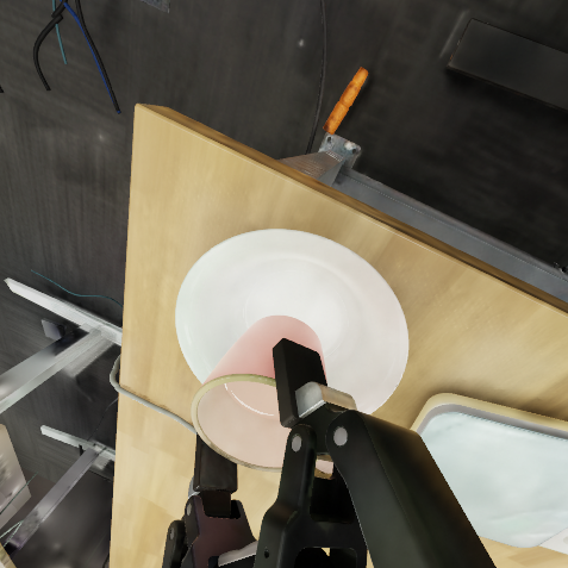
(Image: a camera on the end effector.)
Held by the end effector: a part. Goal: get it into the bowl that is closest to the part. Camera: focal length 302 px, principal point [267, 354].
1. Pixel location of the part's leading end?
[282, 348]
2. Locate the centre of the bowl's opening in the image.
[281, 351]
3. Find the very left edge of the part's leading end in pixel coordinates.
[246, 334]
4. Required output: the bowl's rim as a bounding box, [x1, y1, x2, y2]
[179, 235, 403, 429]
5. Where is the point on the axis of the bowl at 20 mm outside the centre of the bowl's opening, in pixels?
[274, 369]
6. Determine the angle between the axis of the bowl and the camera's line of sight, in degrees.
37
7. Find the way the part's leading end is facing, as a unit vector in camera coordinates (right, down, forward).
[0.21, -0.59, 0.78]
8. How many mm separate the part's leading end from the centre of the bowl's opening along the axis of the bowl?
10.8 mm
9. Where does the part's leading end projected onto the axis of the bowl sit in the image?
[277, 361]
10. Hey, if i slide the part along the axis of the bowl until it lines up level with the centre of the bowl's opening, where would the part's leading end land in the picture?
[286, 339]
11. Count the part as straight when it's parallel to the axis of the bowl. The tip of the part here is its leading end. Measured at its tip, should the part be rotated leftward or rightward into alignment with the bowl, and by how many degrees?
Rightward, 3°
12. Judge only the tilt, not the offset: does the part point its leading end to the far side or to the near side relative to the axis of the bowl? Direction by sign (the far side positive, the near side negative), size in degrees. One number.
0
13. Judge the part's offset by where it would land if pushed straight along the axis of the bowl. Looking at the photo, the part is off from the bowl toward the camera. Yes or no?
Yes
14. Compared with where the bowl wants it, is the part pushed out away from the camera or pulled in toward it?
Pulled in
